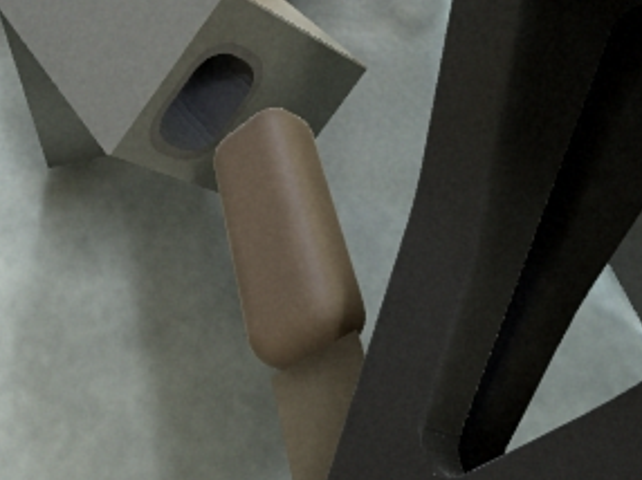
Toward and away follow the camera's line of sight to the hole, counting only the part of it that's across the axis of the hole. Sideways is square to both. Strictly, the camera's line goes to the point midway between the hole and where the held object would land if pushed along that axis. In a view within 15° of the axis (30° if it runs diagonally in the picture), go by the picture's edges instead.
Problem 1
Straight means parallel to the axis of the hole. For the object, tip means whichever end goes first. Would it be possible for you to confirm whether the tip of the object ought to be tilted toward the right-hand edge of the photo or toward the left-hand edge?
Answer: It ought to be tilted toward the left-hand edge.

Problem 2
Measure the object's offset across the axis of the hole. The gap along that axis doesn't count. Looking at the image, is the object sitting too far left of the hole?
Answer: No

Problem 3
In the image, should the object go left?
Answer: Yes

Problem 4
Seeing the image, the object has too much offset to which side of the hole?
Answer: The right

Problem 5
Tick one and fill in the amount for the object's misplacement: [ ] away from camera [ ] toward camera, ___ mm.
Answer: Away from camera, 1.9 mm

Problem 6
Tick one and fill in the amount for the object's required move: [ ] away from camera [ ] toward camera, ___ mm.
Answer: Toward camera, 1.9 mm
